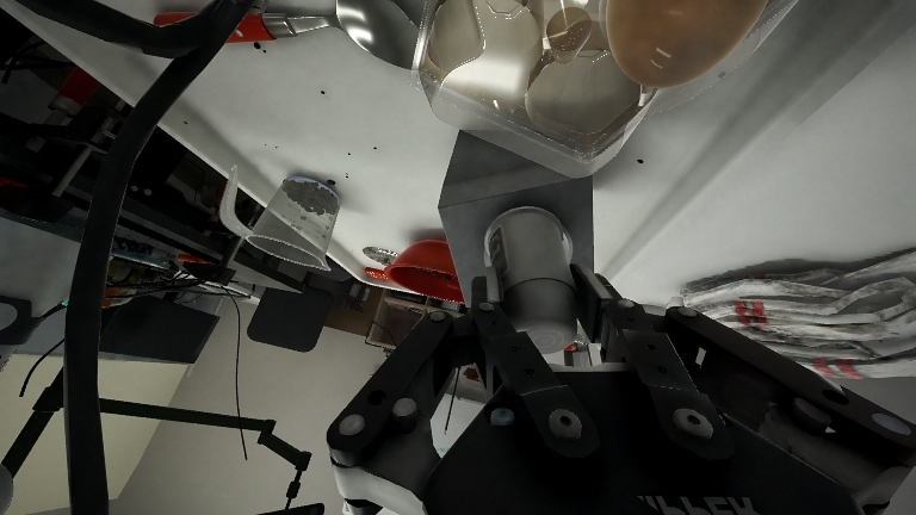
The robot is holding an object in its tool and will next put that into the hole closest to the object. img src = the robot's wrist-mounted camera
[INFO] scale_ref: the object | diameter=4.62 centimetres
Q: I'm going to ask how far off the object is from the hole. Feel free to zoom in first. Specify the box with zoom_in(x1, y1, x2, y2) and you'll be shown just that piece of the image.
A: zoom_in(340, 80, 640, 380)
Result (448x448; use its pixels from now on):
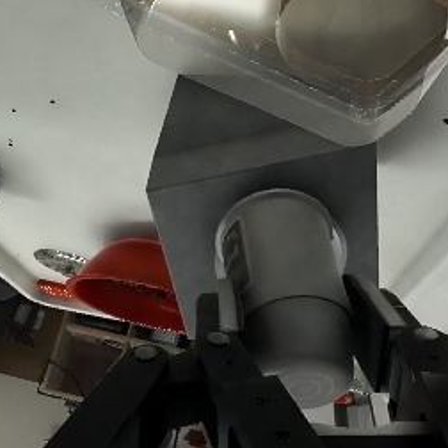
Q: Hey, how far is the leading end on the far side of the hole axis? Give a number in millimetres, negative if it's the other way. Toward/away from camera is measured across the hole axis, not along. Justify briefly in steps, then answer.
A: Leading end at (272, 236), hole at (280, 260)
Gap along the axis ≈ 5.1 mm
Pushed straight in, it lands at (271, 230)
Its miss has a component of 31.7 px closer to the camera
Scale that way ≈ 2.06 px/mm
Offset = 31.7 / 2.06 = 15.4 mm
=> -15.4
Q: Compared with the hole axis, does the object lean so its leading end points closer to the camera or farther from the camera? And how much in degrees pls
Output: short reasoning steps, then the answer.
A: If it were straight, the object would be seen about 29° from end-on
It's seen about 40° from end-on
Its tail end leans 40 - 29 = 11° farther from the camera, so its leading end points closer to the camera
=> 11° closer
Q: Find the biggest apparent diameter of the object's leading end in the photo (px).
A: 118
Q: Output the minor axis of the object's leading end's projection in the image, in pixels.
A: 88
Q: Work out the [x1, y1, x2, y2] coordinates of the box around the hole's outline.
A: [220, 206, 341, 308]
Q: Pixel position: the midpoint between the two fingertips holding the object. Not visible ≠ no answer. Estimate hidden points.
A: (286, 301)
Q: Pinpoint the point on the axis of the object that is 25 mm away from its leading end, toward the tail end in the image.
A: (282, 279)
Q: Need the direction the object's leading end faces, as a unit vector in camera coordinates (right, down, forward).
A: [0.01, -0.67, 0.74]
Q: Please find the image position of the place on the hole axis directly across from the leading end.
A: (281, 267)
